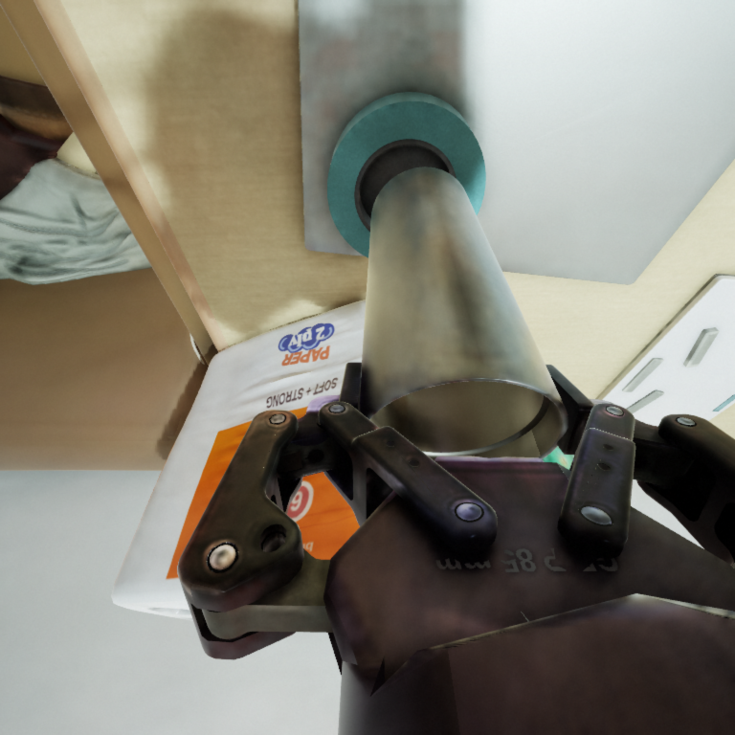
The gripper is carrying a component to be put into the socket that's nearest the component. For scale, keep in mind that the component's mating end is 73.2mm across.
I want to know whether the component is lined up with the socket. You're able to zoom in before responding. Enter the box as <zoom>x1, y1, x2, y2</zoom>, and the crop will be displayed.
<zoom>220, 60, 630, 470</zoom>
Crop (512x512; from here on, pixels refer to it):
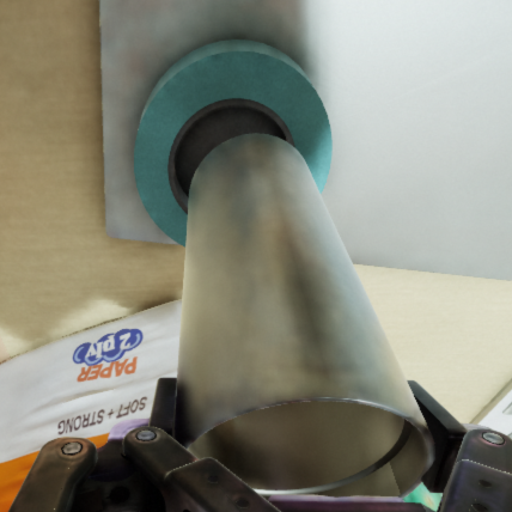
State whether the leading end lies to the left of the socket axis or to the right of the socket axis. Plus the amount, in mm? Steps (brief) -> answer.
Leading end at [249, 197], socket at [231, 171]
Gap along the axis ≈ 29.5 mm
Pushed straight in, it lands at [245, 176]
Its miss has a component of 13.5 px to the right
Scale that way ≈ 1.59 px/mm
Offset = 13.5 / 1.59 = 8.5 mm
Answer: Right, 8.5 mm
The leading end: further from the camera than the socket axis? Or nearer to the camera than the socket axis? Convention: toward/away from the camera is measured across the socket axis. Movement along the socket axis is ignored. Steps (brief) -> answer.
Leading end at [249, 197], socket at [231, 171]
Gap along the axis ≈ 29.5 mm
Pushed straight in, it lands at [245, 176]
Its miss has a component of 8.1 px further from the camera
Scale that way ≈ 1.56 px/mm
Offset = 8.1 / 1.56 = 5.2 mm
Answer: Further
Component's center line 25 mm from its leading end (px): [252, 218]
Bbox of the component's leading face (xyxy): [189, 132, 310, 250]
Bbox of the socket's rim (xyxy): [173, 105, 290, 225]
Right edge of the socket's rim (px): [290, 157]
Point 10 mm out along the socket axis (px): [232, 178]
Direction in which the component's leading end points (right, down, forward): [0.02, -0.75, 0.66]
